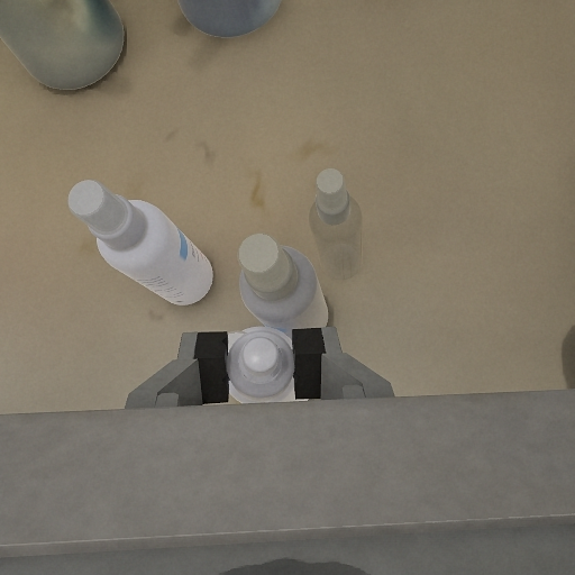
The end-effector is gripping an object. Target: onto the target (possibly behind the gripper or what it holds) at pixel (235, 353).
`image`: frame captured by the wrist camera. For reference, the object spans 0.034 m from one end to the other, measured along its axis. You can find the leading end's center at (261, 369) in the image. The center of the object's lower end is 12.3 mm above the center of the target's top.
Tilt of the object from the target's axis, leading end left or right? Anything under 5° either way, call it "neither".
left
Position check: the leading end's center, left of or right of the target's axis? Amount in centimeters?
right, 1.19 cm
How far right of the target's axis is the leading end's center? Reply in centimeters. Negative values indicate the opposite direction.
1.19
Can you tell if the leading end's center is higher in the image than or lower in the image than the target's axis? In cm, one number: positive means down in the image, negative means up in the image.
0.71
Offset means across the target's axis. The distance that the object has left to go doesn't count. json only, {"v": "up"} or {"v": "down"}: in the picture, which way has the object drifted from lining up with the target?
{"v": "down"}
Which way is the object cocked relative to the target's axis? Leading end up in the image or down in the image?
down
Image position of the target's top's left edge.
(213, 353)
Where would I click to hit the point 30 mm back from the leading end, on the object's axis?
(260, 356)
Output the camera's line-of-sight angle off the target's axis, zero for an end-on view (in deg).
15°
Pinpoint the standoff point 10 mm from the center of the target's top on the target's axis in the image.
(229, 349)
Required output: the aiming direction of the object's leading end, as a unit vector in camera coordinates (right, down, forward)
[-0.04, 0.27, 0.96]
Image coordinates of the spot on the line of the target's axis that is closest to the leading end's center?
(227, 349)
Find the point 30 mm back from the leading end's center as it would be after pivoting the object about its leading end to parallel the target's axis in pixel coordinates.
(242, 359)
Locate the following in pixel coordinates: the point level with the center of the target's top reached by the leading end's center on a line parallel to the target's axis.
(267, 372)
